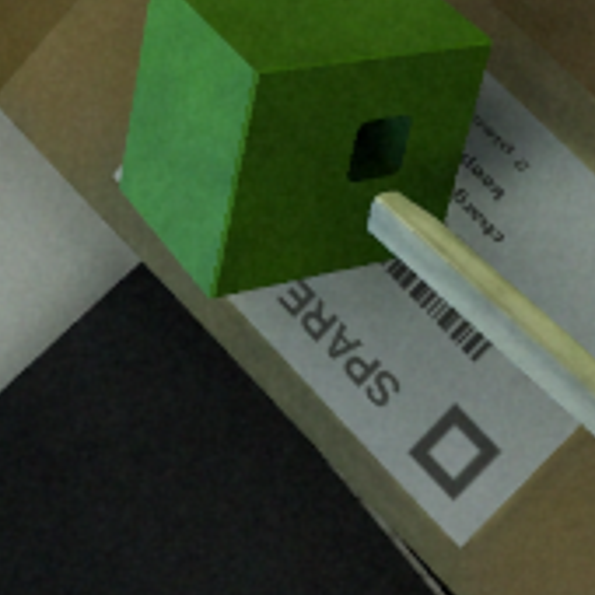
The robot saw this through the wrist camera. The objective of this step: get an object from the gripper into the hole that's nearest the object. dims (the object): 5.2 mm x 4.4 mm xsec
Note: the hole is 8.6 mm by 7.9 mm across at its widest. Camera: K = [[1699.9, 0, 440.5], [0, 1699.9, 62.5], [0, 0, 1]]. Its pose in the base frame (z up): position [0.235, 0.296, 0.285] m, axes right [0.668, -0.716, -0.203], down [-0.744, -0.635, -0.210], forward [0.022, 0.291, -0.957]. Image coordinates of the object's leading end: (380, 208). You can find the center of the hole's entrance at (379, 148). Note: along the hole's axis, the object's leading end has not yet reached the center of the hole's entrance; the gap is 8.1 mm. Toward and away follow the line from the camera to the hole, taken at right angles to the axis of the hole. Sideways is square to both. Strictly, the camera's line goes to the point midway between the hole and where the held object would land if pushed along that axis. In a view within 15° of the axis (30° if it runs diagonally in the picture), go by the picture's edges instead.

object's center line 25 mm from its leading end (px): (528, 340)
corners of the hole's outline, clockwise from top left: (359, 121), (414, 113), (399, 174), (344, 184)
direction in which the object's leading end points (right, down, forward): [-0.64, -0.50, 0.58]
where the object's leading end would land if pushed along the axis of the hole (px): (343, 170)
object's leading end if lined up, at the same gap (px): (418, 185)

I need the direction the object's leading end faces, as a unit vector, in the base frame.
[-0.04, 0.95, -0.32]

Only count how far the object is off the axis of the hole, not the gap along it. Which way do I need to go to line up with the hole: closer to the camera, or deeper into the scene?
Deeper into the scene.

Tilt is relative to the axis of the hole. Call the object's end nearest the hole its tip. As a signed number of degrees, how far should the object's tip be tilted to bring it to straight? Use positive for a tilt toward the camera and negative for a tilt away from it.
-6.1°

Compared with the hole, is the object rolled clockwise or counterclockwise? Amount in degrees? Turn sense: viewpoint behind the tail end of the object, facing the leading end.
Can't tell exactly from this view: somewhere between 17.0° clockwise and 12.0° counterclockwise. I'd look again from closer, or from another side.

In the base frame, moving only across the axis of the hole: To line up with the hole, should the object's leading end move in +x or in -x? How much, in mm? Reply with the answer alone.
+x, 5 mm
